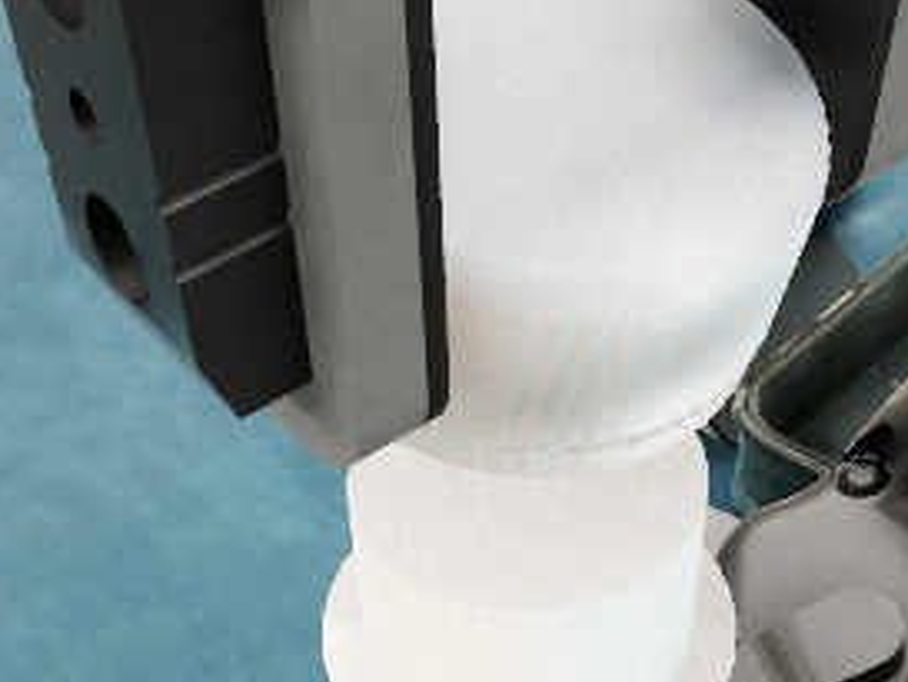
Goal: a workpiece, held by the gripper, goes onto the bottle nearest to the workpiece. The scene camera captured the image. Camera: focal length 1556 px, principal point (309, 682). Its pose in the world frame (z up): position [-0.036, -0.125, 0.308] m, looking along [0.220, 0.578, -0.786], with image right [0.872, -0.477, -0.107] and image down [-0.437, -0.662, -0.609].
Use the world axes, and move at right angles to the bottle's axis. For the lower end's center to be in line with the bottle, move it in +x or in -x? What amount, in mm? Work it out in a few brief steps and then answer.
Move right ≈ 0.2 mm, along [0.83, -0.55, 0.00]
Move away from the camera ≈ -8.9 mm, along [0.55, 0.83, 0.00]
x: 0.2 × 0.83 + -8.9 × 0.55 = -4.7 mm
Answer: -x, 4.7 mm
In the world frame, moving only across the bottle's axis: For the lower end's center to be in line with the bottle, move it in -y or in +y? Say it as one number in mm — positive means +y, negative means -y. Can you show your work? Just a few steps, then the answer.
Move right ≈ 0.2 mm, along [0.83, -0.55, 0.00]
Move away from the camera ≈ -8.9 mm, along [0.55, 0.83, 0.00]
y: 0.2 × -0.55 + -8.9 × 0.83 = -7.5 mm
Answer: -7.5
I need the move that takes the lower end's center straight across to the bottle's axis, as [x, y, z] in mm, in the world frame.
[-4.7, -7.5, 0.0]
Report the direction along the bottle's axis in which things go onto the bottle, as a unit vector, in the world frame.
[0.00, 0.00, -1.00]
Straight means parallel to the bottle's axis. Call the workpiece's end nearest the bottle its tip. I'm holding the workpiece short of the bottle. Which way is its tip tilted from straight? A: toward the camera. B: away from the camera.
B
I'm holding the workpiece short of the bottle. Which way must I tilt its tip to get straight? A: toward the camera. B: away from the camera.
A
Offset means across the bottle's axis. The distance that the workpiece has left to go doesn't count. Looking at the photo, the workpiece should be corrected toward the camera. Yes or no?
Yes
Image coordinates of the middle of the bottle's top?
(524, 473)
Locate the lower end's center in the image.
(521, 294)
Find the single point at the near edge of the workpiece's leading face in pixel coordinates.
(516, 482)
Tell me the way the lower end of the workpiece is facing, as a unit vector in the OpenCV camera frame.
[-0.02, 0.49, 0.87]
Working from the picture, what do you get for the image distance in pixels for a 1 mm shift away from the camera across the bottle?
10.1
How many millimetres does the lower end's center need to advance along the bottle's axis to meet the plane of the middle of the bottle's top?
8.6 mm
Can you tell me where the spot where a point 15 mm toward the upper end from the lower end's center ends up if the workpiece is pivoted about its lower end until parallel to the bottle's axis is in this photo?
(521, 99)
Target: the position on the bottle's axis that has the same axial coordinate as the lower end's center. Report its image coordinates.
(524, 380)
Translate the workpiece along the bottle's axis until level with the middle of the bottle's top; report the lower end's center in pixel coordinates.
(521, 388)
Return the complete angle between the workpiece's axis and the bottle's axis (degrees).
11 degrees
